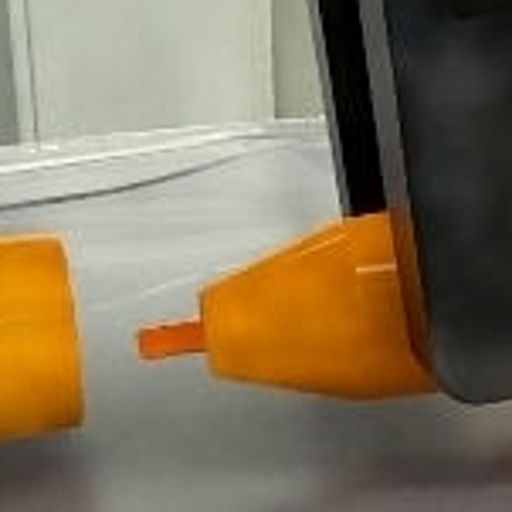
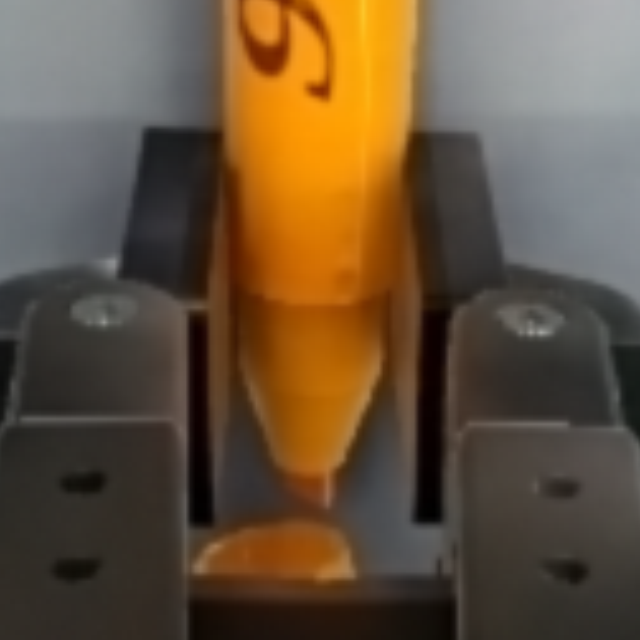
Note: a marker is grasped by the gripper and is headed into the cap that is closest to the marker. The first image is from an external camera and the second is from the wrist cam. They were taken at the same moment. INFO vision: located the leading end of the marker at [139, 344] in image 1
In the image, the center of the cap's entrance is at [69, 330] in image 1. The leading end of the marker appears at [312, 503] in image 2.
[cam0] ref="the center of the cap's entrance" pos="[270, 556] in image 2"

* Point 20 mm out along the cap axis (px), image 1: [307, 301]
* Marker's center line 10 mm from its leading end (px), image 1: [269, 324]
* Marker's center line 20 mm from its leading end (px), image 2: [317, 328]
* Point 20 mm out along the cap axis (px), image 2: [233, 380]
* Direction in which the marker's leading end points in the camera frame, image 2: [-0.06, 0.89, 0.44]
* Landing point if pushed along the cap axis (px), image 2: [320, 545]
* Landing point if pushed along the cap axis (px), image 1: [77, 352]
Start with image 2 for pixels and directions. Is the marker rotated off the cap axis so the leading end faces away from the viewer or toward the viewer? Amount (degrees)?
6 degrees away
